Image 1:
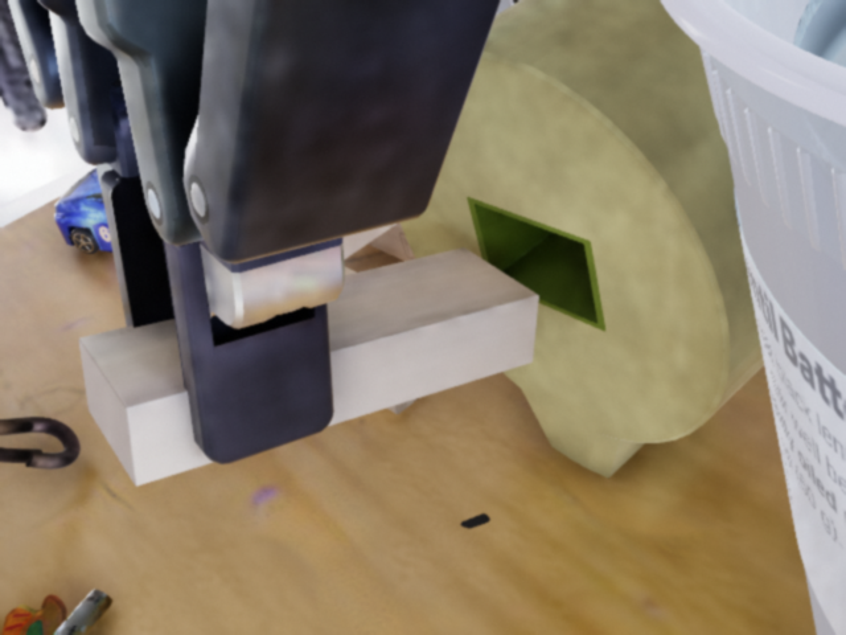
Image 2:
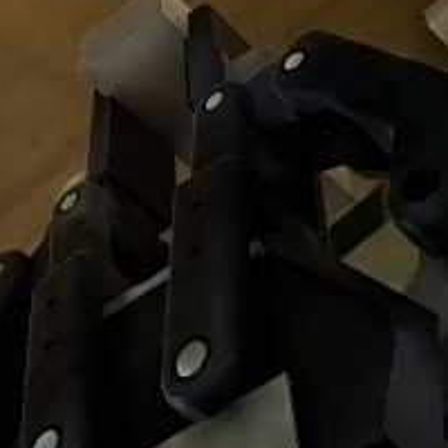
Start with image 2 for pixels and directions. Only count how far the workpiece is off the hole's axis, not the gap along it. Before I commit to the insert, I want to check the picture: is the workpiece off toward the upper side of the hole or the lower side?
It's off toward the upper side in the picture.
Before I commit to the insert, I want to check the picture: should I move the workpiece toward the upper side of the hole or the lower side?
Move it toward the lower side in the picture.
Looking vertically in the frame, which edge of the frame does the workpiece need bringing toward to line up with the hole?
The bottom edge
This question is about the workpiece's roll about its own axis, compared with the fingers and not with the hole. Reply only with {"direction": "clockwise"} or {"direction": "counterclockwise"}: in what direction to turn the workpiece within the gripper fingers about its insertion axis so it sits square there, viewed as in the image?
{"direction": "counterclockwise"}
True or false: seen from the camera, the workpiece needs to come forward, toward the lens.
True
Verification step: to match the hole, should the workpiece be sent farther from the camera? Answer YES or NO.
NO
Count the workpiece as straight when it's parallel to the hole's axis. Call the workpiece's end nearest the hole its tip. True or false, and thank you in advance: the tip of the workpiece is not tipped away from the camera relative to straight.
False
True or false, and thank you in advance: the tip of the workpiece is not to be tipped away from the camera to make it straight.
True
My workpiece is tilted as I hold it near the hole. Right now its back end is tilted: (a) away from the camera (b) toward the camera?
b
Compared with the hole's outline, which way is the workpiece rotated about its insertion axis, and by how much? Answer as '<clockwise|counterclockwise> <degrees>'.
clockwise 1.6
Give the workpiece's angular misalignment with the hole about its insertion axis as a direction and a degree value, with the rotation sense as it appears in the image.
clockwise 1.6 deg
